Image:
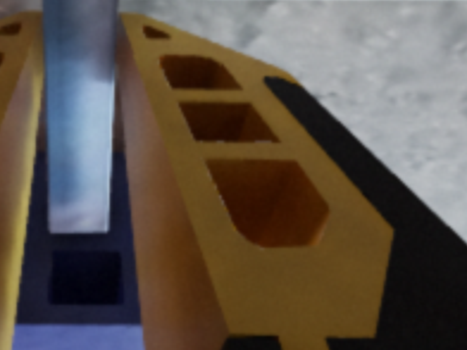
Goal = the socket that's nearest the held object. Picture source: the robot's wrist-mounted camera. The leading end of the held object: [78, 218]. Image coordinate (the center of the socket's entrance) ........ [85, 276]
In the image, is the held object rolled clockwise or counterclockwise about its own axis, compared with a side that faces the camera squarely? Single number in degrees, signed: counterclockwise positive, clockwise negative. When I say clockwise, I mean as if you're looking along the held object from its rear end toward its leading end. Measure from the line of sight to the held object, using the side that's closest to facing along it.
1
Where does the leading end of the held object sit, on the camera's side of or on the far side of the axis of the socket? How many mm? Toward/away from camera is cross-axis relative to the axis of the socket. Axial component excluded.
far side, 7.9 mm
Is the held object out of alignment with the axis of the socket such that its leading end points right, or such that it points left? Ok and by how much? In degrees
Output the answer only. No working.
0°
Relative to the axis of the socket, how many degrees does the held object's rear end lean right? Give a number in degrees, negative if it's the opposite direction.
0
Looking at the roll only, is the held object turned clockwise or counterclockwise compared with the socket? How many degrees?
counterclockwise, 1°
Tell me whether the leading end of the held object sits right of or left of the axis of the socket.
left
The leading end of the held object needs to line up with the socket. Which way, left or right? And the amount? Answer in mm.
right, 2.2 mm
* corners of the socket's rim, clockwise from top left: [50, 250], [120, 251], [125, 305], [47, 304]
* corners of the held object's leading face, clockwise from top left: [50, 203], [106, 202], [108, 233], [48, 234]
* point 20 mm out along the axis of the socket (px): [86, 229]
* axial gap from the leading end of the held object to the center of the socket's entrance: 11.0 mm
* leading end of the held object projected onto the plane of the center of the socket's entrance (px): [78, 242]
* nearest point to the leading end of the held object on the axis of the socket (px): [86, 251]
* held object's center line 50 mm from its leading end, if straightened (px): [78, 84]
